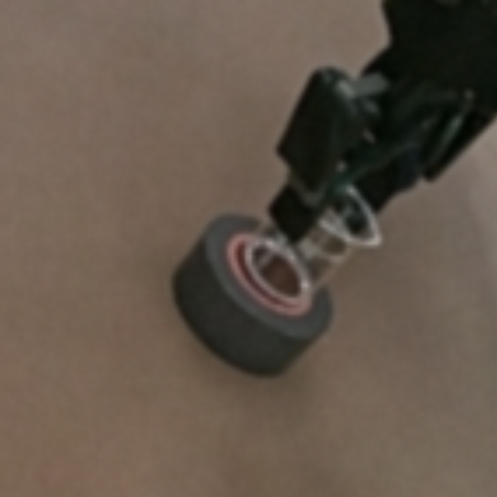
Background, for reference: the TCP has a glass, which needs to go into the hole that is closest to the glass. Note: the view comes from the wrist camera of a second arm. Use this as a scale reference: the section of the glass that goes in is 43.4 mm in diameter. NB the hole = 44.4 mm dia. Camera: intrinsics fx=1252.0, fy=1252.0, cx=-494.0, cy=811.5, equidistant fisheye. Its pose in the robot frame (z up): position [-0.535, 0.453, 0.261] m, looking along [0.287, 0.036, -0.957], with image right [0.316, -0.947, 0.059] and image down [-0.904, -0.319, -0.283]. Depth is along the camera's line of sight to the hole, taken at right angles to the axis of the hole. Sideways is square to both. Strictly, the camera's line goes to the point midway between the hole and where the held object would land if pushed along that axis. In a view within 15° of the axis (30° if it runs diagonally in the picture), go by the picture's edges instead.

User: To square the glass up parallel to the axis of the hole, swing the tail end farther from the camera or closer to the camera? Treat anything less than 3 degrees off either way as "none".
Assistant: none
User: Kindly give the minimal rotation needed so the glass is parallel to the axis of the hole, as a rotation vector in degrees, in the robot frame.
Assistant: [-1, 1, 0]
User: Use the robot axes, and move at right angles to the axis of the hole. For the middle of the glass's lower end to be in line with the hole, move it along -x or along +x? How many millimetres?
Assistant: Can't tell exactly from this view: probably between 7.0 mm -x and 5.0 mm +x. A closer look or another angle would help.
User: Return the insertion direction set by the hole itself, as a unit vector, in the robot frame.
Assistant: [0.00, 0.00, -1.00]
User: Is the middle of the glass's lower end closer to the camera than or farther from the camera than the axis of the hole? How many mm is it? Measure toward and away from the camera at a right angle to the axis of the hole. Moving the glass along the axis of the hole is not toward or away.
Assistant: Hard to tell from this view: probably between 9.0 mm closer and 7.0 mm farther. I'd look again from closer, or from another side.
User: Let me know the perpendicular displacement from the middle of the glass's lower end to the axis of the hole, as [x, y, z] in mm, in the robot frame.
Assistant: [1.8, 1.0, 0.0]
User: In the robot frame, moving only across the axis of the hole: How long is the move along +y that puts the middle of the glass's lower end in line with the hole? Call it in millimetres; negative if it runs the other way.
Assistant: 1.0
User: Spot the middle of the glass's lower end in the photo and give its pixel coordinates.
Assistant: (274, 273)
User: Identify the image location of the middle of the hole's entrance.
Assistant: (271, 273)
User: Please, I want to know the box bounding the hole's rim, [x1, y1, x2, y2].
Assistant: [235, 239, 305, 307]
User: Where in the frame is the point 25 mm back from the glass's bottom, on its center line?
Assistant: (299, 245)
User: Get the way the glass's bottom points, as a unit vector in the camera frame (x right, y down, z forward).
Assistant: [-0.06, 0.26, 0.96]
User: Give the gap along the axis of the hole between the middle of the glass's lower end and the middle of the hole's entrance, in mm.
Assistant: 2.3
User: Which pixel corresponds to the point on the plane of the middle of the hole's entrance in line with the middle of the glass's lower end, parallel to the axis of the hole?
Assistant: (272, 276)
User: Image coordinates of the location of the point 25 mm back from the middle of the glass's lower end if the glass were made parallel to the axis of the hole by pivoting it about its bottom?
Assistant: (299, 244)
